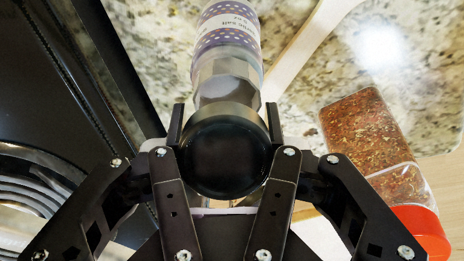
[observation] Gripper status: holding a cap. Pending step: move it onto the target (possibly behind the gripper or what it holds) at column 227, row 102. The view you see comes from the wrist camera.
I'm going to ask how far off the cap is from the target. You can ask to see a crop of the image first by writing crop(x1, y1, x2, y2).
crop(150, 10, 330, 190)
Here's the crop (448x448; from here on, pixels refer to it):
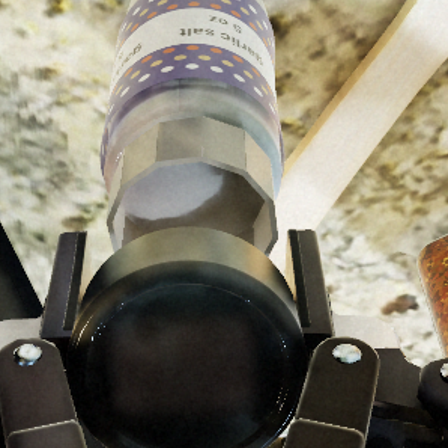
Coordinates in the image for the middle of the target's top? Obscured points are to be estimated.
[193, 230]
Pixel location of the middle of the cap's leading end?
[190, 328]
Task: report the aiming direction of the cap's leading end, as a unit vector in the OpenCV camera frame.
[0.00, -0.40, 0.92]
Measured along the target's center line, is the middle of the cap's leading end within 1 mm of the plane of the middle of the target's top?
No
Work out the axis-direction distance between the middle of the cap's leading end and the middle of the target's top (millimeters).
30.7
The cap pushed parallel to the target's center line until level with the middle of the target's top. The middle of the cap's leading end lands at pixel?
[192, 238]
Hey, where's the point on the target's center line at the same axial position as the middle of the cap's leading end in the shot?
[191, 319]
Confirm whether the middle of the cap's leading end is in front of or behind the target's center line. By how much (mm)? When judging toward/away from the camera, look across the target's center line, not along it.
2.3 mm behind
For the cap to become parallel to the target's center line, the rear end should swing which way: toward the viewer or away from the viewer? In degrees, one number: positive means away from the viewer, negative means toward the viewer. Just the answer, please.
16.8
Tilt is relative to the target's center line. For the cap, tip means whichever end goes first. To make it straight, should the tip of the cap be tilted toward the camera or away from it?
The tip should be tilted 16.8° toward the camera.
